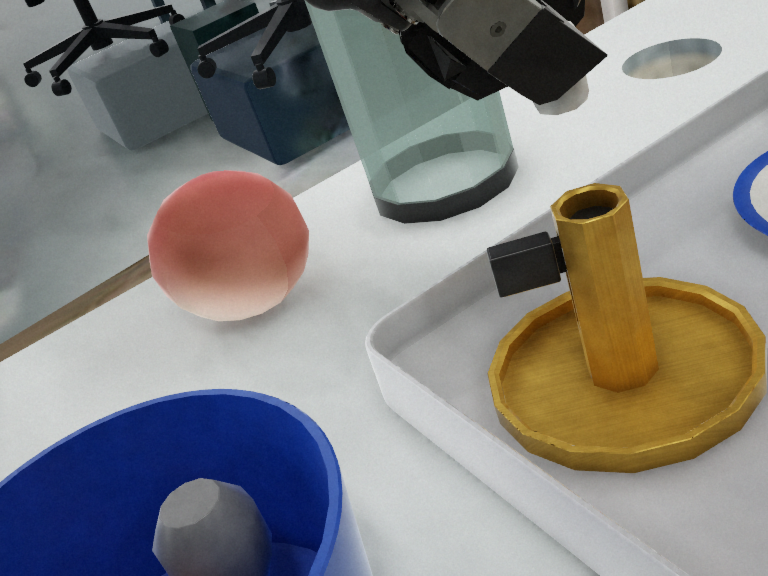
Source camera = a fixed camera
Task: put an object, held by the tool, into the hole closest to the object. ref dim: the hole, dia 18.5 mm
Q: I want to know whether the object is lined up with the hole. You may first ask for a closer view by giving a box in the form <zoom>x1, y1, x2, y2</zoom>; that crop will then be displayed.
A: <zoom>500, 60, 700, 260</zoom>
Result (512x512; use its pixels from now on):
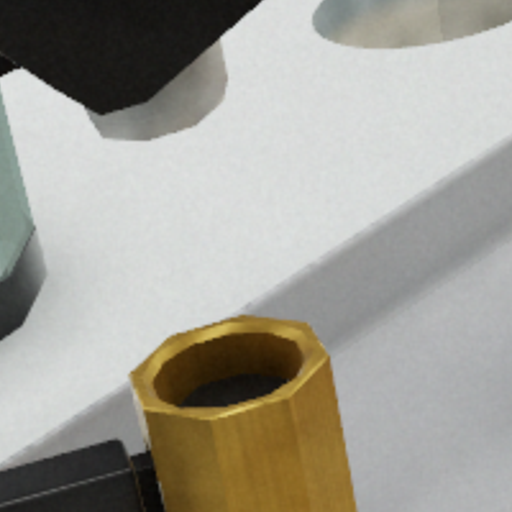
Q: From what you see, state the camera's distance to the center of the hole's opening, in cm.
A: 28.1 cm
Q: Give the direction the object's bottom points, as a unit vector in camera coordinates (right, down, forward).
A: [0.30, 0.80, 0.52]
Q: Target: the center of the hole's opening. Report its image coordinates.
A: (226, 363)
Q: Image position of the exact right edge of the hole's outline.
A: (306, 346)
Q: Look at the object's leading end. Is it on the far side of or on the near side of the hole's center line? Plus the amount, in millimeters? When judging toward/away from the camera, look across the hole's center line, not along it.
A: far side, 1 mm
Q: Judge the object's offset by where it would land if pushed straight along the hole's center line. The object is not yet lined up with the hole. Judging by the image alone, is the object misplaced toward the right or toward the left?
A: Toward the left
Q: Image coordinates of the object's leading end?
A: (158, 113)
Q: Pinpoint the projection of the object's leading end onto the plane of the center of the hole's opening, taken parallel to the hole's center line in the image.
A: (210, 362)
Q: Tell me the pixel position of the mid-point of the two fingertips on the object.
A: (184, 14)
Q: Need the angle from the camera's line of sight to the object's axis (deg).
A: 66°
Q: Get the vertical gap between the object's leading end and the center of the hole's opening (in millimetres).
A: 34 mm
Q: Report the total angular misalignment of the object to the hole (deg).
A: 1°
